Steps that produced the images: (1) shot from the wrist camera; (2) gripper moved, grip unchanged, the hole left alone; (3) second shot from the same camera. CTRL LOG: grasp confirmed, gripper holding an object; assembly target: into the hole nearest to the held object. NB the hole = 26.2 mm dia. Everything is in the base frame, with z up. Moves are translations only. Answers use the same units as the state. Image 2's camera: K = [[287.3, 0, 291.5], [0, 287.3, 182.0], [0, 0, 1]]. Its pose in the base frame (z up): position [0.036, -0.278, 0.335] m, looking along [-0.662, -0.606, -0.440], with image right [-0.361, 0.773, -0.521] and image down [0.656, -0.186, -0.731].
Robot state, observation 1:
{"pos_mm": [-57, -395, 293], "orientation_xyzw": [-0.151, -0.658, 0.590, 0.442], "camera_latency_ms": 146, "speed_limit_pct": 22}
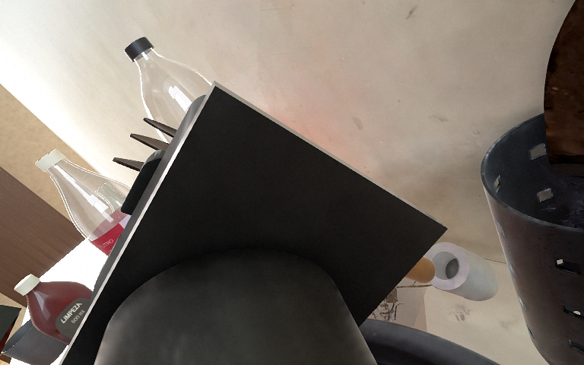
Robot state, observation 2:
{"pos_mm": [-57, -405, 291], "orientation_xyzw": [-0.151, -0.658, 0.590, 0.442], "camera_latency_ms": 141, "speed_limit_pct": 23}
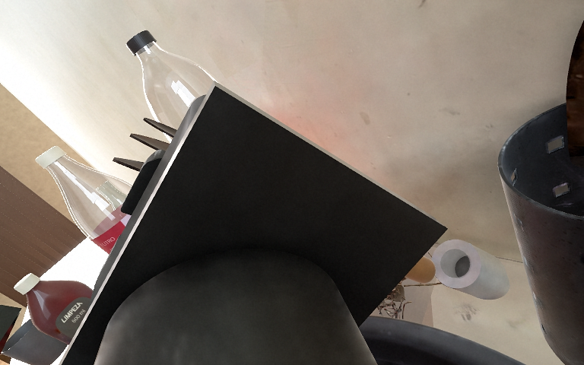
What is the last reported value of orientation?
[-0.151, -0.658, 0.590, 0.442]

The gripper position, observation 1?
[-57, -395, 293]

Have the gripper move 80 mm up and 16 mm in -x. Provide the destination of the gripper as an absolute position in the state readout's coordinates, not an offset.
[-73, -405, 371]
